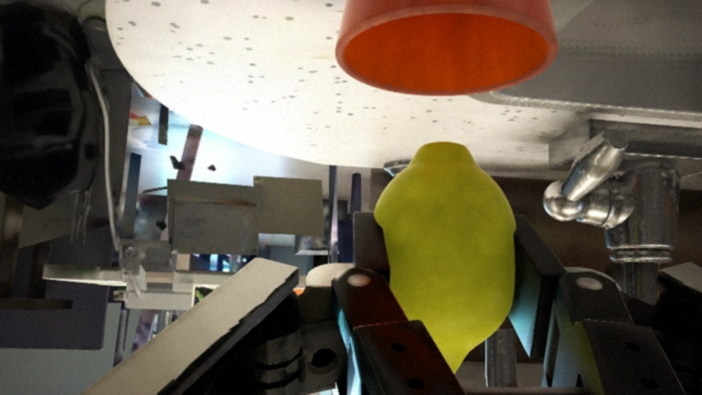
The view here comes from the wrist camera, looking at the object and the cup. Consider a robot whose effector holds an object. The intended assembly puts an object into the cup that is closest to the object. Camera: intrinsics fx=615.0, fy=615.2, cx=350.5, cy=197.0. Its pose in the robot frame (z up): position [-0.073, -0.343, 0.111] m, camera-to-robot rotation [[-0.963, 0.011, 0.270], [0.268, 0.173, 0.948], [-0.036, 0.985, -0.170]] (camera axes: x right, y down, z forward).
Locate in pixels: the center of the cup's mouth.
[443, 60]
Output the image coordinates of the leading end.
[442, 143]
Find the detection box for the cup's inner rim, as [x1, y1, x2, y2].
[343, 14, 548, 94]
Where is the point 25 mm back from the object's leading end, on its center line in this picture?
[442, 234]
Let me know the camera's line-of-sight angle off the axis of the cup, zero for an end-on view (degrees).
68
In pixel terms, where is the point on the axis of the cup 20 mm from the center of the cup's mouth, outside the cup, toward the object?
[442, 133]
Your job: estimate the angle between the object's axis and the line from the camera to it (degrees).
75
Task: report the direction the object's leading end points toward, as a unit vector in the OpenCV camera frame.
[0.03, -0.98, 0.17]
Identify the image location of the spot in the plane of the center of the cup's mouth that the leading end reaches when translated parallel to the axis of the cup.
[443, 71]
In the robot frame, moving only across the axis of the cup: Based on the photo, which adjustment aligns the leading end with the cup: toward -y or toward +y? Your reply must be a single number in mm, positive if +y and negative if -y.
-7.5
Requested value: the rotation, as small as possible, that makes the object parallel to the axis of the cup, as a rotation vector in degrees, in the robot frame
[0, 1, 0]
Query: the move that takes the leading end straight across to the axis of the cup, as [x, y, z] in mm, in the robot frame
[-0.9, -7.5, 0.0]
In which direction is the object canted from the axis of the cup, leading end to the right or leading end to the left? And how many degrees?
1° left
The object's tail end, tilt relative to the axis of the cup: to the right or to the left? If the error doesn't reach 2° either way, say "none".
none
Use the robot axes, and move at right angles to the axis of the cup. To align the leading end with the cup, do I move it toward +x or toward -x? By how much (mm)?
0.9 mm -x
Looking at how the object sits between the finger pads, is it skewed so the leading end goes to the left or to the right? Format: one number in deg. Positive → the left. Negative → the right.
-1
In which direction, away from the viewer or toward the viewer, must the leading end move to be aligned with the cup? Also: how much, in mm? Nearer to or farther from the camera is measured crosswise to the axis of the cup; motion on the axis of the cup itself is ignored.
7.6 mm toward
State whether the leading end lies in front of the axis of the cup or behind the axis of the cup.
behind
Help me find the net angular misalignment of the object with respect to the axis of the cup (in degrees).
1
